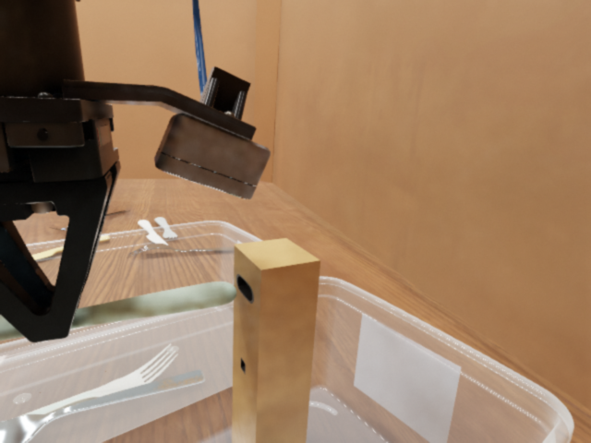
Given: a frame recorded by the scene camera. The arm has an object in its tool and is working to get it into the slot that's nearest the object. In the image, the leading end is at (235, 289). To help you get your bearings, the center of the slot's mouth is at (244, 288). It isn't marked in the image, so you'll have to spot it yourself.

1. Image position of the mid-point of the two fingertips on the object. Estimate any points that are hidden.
(54, 327)

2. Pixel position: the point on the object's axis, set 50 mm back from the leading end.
(143, 306)

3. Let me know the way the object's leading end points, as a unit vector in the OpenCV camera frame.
[0.87, -0.08, 0.49]

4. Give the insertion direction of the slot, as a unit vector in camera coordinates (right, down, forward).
[0.87, -0.08, 0.48]

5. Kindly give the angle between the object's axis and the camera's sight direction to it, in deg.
71°

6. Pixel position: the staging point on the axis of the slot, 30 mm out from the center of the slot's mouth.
(191, 297)

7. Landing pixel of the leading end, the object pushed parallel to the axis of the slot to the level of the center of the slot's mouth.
(240, 289)

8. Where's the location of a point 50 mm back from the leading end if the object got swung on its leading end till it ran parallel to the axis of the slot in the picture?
(143, 306)

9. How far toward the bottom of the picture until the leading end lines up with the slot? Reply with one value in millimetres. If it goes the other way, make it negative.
0

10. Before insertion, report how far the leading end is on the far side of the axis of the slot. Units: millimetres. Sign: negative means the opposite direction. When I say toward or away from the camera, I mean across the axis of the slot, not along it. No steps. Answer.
8

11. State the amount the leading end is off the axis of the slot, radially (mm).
8 mm
